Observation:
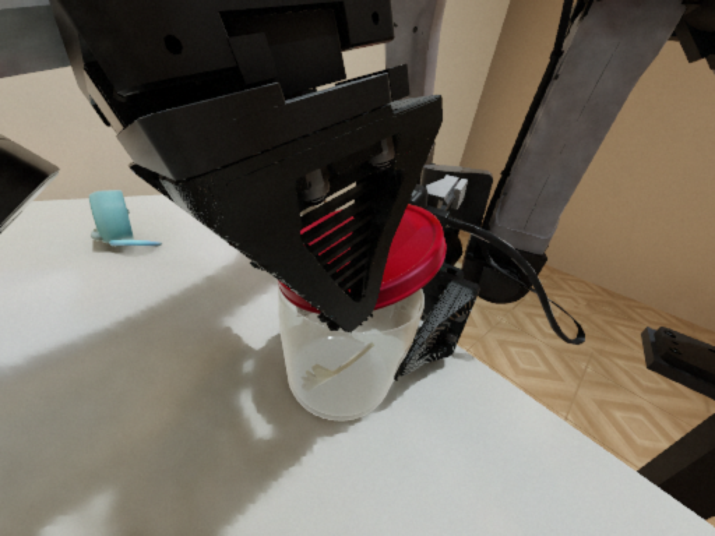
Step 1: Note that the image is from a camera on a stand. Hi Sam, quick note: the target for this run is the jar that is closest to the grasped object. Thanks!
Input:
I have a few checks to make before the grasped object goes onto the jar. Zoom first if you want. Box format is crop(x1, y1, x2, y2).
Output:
crop(190, 130, 510, 450)
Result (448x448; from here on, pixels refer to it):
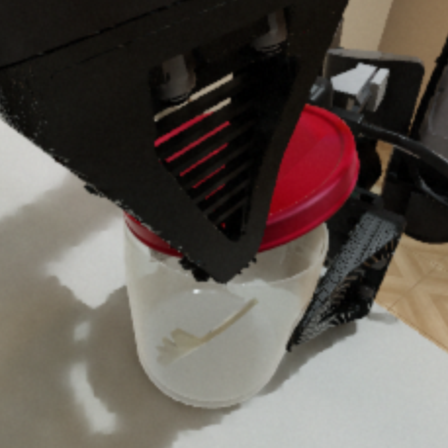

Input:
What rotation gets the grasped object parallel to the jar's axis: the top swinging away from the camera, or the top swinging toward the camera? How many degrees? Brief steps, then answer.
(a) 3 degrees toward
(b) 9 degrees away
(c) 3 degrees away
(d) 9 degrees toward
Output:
Lower end at (236, 173)
10 mm back along its center line: (231, 153)
If it were straight, that would be at (239, 151)
The difference has a component of 1.4 px toward the camera
At about 0.94 px/mm, that's 1.4 / 0.94 = 1.5 mm
Its top leans asin(1.5 / 10) = 9° that way, so its lower end points away from the camera
Answer: b

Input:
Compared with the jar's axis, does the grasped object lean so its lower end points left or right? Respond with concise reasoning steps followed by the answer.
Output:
Lower end at (236, 173)
10 mm back along its center line: (231, 153)
If it were straight, that would be at (239, 151)
The difference has a component of 8.3 px left
At about 2.43 px/mm, that's 8.3 / 2.43 = 3.4 mm
Its top leans asin(3.4 / 10) = 20° that way, so its lower end points right
Answer: Right

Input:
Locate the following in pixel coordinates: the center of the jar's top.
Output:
(229, 214)

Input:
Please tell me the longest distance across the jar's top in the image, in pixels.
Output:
206

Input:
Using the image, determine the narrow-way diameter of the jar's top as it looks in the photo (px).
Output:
114

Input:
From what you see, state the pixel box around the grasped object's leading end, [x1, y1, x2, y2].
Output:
[124, 118, 358, 261]

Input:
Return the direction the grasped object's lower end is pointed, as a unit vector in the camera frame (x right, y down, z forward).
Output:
[0.22, 0.78, 0.58]

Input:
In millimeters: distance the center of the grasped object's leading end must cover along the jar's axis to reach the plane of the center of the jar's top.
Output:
21.0 mm

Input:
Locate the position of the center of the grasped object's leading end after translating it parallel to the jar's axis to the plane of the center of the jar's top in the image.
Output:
(230, 214)

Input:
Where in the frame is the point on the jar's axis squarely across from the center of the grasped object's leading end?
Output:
(235, 172)
